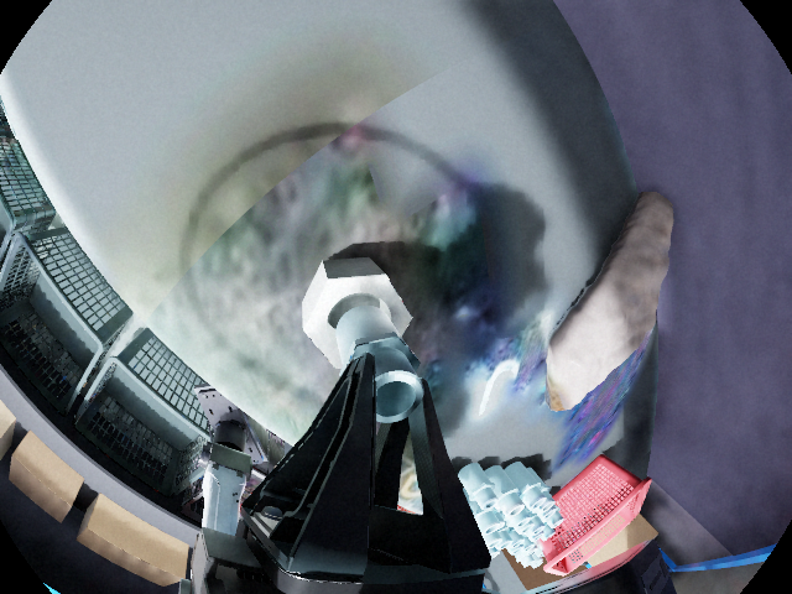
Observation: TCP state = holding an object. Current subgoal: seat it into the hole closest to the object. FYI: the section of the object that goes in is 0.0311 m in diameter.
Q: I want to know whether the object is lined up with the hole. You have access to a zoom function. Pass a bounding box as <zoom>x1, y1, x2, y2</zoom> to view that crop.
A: <zoom>260, 260, 460, 460</zoom>
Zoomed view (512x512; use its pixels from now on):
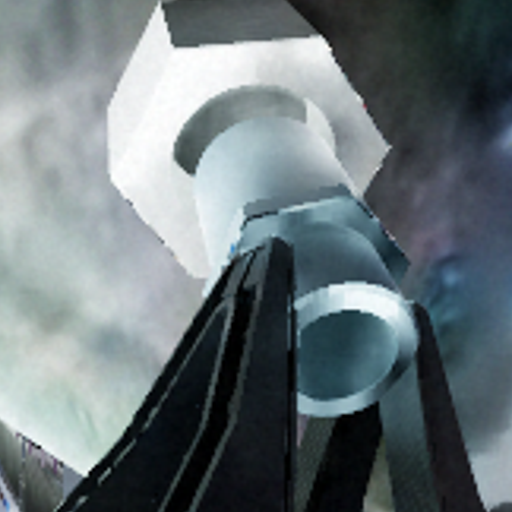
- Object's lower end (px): (266, 183)
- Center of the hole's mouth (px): (254, 164)
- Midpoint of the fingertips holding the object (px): (328, 290)
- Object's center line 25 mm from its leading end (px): (290, 240)
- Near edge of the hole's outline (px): (222, 91)
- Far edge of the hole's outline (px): (284, 230)
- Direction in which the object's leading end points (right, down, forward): [-0.27, -0.33, 0.90]
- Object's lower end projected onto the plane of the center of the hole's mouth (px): (265, 181)
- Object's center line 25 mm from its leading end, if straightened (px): (292, 239)
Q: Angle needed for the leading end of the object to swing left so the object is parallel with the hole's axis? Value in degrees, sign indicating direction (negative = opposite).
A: 0.8
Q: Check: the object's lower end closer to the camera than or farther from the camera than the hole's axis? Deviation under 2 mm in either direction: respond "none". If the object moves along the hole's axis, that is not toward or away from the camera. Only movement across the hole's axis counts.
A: Farther
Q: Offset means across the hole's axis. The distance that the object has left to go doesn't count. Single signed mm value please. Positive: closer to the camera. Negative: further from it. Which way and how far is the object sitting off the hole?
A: -5
